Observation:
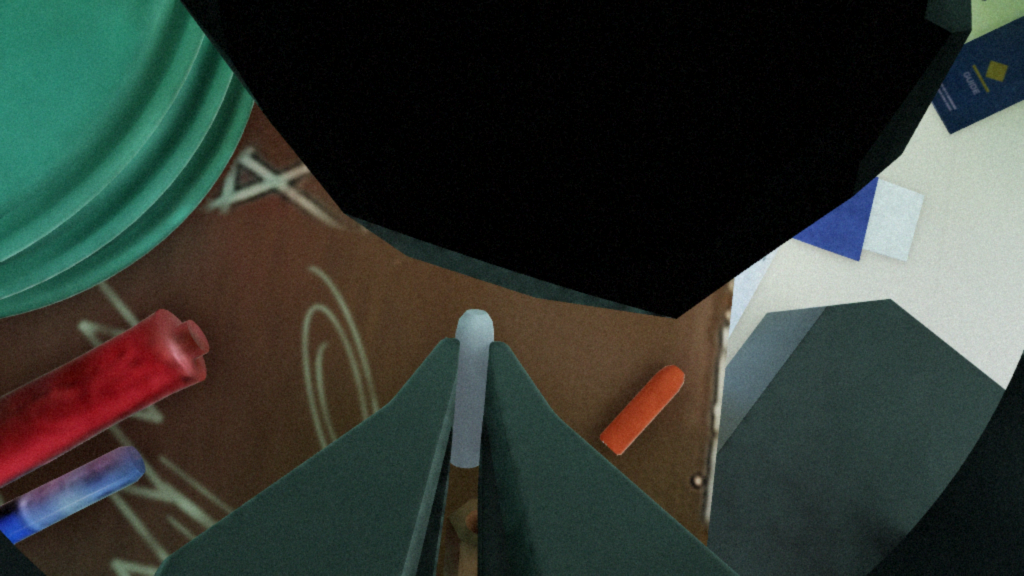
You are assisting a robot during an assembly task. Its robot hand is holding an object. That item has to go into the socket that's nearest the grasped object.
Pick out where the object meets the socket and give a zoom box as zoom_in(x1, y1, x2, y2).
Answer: zoom_in(320, 260, 630, 570)
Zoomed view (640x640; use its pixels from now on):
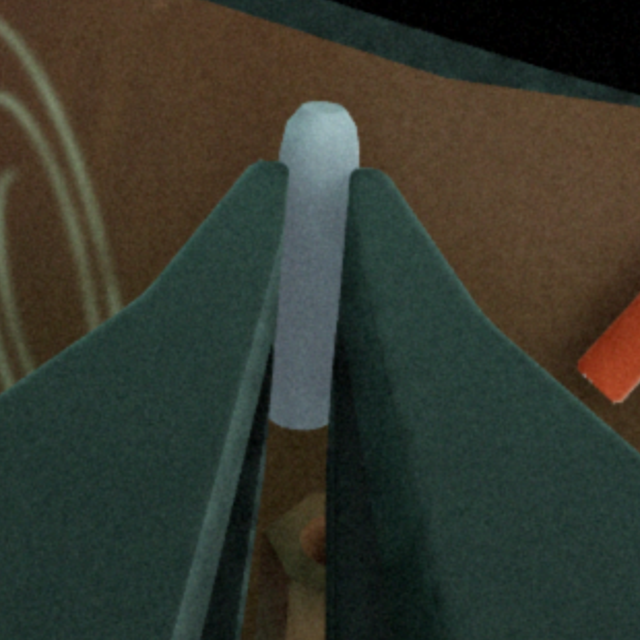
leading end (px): (299, 414)
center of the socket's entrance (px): (343, 540)
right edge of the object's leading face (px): (337, 417)
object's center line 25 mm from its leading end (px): (320, 141)
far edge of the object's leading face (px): (301, 397)
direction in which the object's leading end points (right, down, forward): [-0.08, 0.97, 0.24]
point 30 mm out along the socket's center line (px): (371, 230)
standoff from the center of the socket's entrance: 8.3 mm
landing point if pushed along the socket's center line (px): (293, 493)
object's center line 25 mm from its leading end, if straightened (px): (319, 155)
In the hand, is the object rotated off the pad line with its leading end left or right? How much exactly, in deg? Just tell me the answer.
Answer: right, 1°
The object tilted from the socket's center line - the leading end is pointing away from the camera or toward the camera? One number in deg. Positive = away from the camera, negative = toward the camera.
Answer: -7
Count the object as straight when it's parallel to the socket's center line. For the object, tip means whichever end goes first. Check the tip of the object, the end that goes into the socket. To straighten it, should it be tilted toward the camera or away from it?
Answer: Away from it
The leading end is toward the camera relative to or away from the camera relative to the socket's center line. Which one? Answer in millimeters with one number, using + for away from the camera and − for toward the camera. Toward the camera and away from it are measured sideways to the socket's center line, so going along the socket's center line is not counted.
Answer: 6.0
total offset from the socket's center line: 7.6 mm
